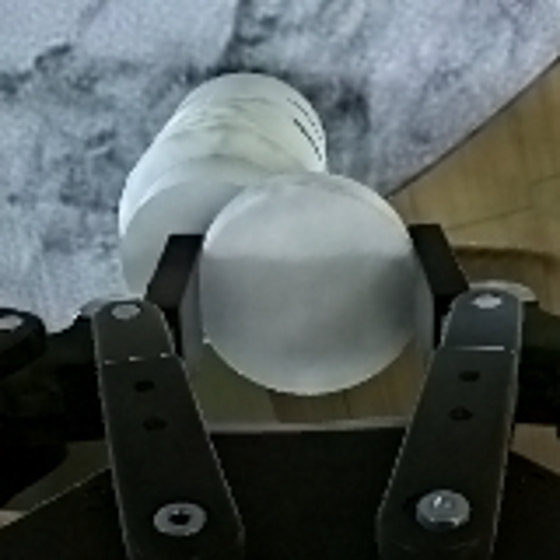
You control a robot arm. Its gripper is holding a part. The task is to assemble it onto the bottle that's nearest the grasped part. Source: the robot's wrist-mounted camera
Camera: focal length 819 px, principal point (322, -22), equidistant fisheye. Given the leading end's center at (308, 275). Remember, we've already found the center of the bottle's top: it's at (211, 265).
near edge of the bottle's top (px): (223, 180)
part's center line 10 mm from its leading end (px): (307, 291)
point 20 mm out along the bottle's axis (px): (199, 306)
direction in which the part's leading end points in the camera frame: [-0.01, 0.01, 1.00]
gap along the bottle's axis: 2.6 mm
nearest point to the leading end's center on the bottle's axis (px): (209, 270)
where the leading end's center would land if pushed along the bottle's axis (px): (308, 270)
